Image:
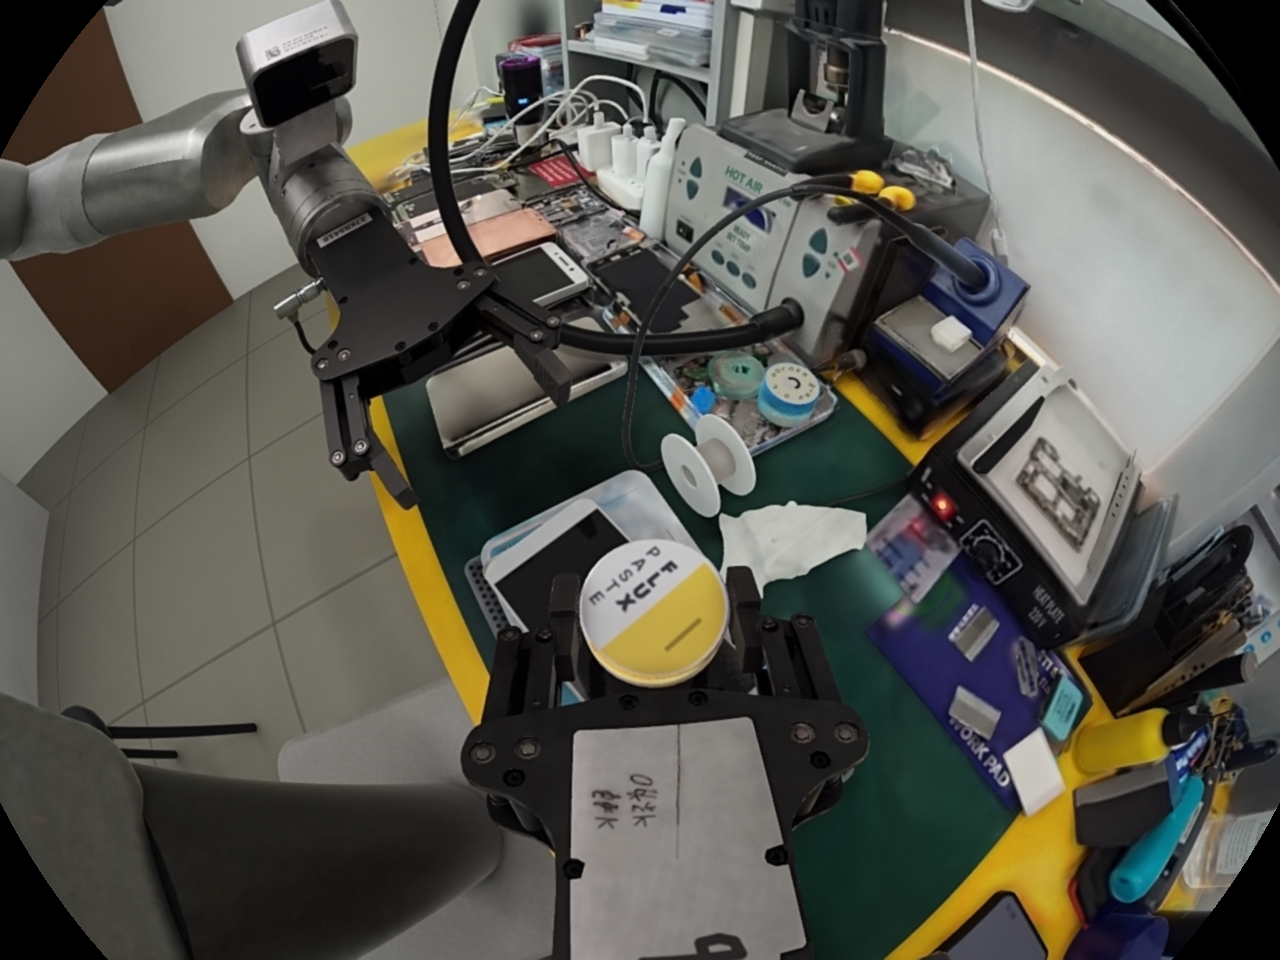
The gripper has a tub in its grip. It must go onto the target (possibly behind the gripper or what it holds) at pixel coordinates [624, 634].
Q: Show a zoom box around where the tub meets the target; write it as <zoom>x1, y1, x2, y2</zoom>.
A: <zoom>400, 340, 1020, 960</zoom>
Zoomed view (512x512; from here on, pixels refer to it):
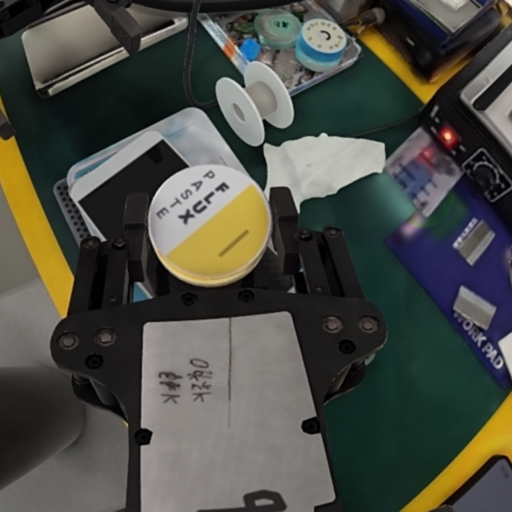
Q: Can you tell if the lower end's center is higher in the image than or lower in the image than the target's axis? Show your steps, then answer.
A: Lower end at (209, 231), target at (185, 243)
Gap along the axis ≈ 46.2 mm
Pushed straight on, it lands at (207, 254)
Its miss has a component of 10.7 px down in the image
Scale that way ≈ 1.81 px/mm
Offset = 10.7 / 1.81 = 5.9 mm
=> lower
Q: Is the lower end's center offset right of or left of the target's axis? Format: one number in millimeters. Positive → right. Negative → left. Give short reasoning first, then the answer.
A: Lower end at (209, 231), target at (185, 243)
Gap along the axis ≈ 46.2 mm
Pushed straight on, it lands at (207, 254)
Its miss has a component of 21.8 px right
Scale that way ≈ 1.89 px/mm
Offset = 21.8 / 1.89 = 11.5 mm
=> 11.5
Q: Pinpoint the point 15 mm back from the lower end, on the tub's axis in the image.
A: (210, 219)
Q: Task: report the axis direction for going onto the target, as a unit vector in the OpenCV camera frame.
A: [0.00, 0.53, 0.85]
